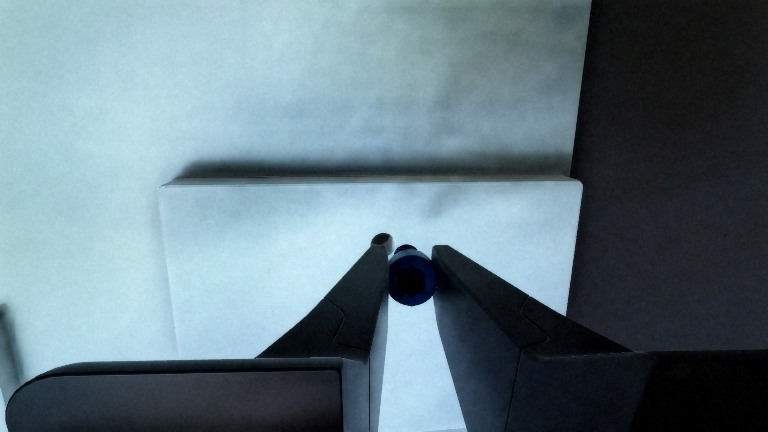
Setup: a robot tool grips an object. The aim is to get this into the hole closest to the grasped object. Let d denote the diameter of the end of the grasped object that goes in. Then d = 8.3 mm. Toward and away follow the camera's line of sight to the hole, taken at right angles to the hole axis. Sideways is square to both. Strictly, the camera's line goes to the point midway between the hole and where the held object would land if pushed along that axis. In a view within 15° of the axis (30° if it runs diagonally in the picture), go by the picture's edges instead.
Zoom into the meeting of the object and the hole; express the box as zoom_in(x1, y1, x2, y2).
zoom_in(330, 170, 460, 300)
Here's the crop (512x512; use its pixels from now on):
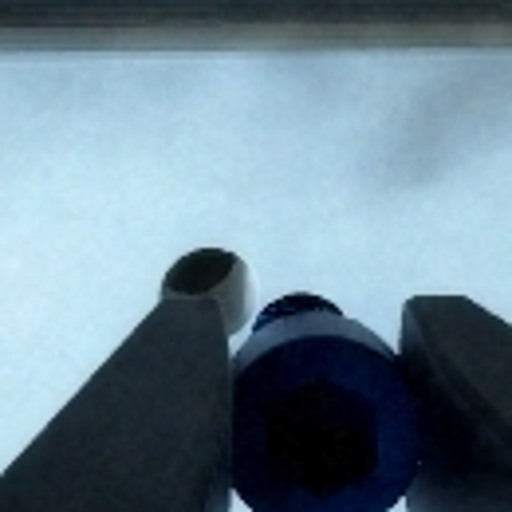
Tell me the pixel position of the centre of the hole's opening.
(209, 295)
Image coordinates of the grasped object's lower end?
(300, 342)
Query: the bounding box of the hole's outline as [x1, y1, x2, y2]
[160, 248, 258, 342]
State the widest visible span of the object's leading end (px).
106
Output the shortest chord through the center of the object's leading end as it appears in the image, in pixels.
102
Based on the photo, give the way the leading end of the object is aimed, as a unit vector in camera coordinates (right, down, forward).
[0.01, -0.11, 0.99]
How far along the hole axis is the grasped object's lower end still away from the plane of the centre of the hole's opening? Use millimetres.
21 mm
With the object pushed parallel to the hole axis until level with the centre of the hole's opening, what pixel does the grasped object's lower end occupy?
(260, 264)
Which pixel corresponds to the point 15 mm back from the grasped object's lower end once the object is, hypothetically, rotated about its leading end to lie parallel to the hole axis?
(338, 416)
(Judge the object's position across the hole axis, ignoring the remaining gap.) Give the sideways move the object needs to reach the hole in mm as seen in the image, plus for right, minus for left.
-5 mm
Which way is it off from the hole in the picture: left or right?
Right
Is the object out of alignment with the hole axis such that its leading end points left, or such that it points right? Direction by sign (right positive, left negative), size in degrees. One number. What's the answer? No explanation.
+4
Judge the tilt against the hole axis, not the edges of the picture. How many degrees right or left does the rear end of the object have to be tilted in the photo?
4° right.
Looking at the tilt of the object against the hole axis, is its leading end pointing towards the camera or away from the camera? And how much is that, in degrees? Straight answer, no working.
11 degrees away
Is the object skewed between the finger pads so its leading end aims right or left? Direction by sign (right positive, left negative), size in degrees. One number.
+3
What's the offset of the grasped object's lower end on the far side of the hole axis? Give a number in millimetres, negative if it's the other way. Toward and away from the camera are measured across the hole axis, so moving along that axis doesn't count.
-1
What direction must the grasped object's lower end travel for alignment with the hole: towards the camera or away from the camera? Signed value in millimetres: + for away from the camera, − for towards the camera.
+1
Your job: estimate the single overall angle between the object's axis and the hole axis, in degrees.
11
